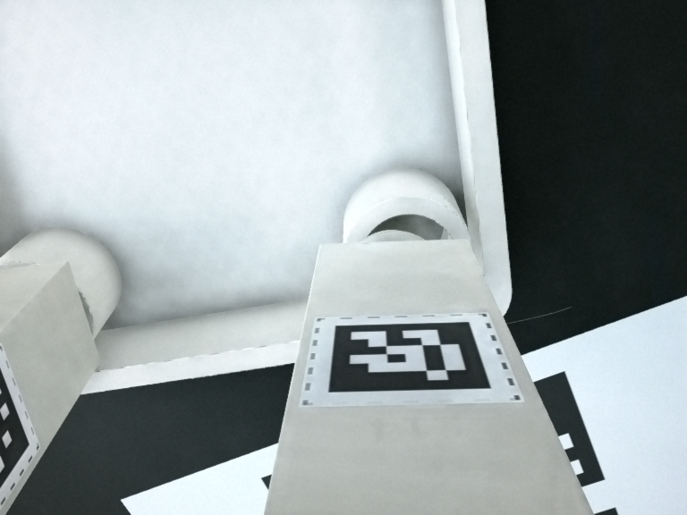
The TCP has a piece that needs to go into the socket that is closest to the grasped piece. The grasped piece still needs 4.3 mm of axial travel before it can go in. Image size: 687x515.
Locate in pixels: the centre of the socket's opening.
[407, 260]
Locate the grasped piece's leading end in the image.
[390, 268]
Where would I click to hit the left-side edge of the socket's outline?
[359, 267]
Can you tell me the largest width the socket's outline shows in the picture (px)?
96 px
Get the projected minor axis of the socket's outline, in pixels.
88 px
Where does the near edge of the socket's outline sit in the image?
[400, 215]
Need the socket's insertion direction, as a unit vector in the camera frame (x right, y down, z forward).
[0.01, -0.39, 0.92]
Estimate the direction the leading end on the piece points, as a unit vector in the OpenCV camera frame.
[0.03, -0.32, 0.95]
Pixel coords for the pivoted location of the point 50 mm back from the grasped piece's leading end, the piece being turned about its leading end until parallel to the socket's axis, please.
[405, 382]
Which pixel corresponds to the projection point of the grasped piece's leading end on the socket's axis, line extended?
[409, 267]
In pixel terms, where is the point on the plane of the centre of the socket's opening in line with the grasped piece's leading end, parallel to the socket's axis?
[389, 260]
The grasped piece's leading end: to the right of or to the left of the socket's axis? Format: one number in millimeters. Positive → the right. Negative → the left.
-4.4
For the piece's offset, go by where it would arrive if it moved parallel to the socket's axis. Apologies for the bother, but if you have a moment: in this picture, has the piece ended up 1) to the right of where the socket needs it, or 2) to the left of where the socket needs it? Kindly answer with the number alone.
2
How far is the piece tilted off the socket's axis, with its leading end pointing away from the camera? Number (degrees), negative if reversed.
5
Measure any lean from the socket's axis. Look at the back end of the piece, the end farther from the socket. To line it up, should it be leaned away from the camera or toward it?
Away
